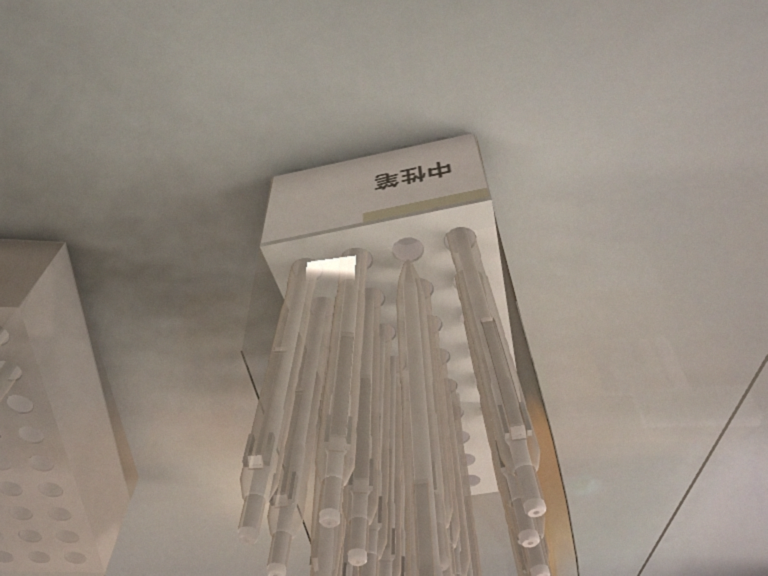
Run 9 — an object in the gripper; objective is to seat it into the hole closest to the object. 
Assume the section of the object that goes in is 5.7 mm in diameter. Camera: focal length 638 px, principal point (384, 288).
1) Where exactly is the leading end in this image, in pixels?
(407, 259)

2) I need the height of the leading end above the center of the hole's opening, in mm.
1.4 mm

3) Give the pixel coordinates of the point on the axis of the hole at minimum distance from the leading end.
(408, 253)

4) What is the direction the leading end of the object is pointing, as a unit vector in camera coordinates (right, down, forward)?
[-0.02, -0.68, 0.73]

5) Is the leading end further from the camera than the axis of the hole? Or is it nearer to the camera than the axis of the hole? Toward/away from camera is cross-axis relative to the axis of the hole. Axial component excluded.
Further

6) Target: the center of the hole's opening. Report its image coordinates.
(407, 250)

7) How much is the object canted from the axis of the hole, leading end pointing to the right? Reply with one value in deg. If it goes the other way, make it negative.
0

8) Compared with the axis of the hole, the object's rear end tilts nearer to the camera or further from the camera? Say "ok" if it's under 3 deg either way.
ok

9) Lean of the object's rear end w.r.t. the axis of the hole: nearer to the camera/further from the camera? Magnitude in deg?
Further, 1 deg

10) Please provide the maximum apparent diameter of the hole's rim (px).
30 px

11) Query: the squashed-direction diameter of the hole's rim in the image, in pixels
23 px
